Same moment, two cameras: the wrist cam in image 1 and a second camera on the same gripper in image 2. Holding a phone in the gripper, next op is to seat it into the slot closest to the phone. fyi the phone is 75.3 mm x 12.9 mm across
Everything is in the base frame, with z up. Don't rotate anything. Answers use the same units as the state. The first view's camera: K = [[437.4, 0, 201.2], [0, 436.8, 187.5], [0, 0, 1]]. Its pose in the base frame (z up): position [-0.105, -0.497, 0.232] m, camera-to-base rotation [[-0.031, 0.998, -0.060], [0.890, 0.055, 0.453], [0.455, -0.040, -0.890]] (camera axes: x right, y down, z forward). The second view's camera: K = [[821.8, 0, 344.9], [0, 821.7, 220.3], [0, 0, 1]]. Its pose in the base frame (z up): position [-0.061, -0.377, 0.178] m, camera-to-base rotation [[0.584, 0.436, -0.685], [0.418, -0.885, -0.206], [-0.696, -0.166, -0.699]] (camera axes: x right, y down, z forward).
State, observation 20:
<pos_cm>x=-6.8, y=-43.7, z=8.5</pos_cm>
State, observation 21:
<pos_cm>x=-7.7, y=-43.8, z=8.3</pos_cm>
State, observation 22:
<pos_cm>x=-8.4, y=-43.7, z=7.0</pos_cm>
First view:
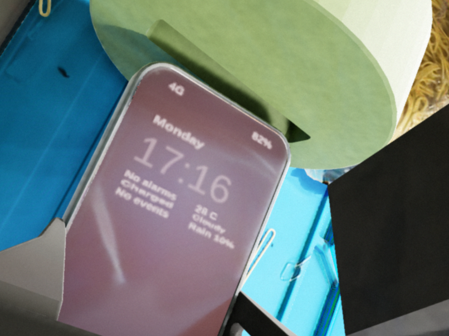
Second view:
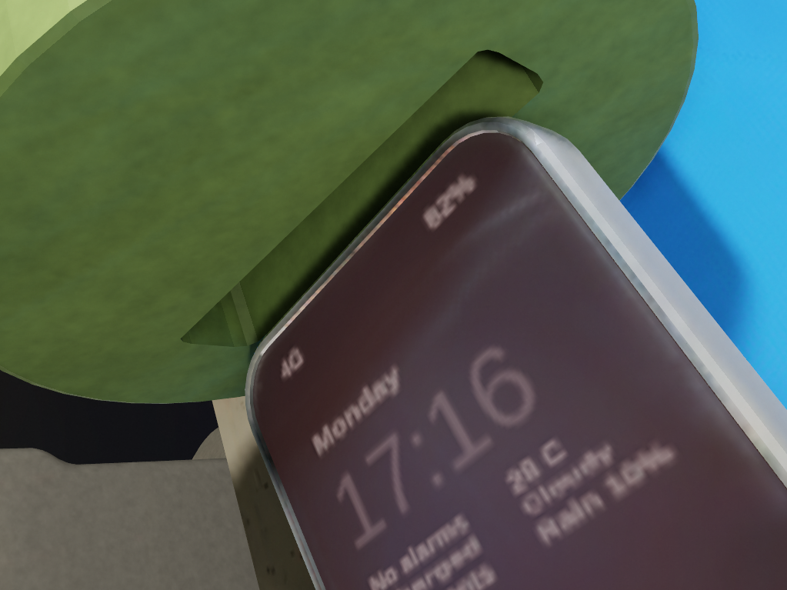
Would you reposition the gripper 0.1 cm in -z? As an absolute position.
x=-8.4, y=-43.7, z=6.9
